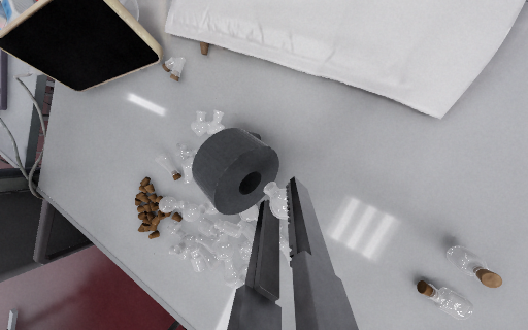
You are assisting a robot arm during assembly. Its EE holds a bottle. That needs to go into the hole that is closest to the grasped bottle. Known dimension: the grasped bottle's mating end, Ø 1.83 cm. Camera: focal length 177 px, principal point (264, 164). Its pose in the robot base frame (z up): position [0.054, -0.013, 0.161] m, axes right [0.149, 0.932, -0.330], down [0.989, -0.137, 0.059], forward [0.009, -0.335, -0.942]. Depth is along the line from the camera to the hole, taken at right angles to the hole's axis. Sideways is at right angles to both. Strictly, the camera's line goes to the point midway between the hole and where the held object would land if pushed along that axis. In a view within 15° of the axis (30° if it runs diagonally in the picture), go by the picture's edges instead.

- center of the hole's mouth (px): (250, 183)
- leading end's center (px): (269, 186)
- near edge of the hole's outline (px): (244, 177)
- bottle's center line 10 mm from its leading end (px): (278, 197)
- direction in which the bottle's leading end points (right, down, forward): [-0.57, -0.57, 0.59]
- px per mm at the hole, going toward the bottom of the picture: 1.4
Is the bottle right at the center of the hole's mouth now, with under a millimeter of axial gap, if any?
no
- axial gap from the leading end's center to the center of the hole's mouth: 15.0 mm
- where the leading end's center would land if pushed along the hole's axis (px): (255, 174)
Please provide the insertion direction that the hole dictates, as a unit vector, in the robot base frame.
[-0.59, -0.73, -0.34]
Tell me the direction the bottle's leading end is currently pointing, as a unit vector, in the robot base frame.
[-0.65, -0.65, -0.41]
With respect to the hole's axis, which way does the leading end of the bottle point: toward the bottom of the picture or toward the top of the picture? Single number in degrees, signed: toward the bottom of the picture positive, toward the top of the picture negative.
-6
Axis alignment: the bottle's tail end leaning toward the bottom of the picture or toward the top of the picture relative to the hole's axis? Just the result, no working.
down
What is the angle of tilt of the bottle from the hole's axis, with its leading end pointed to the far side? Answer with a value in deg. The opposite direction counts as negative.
2
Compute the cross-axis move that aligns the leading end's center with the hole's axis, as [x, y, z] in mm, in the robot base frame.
[5.7, -4.6, -0.2]
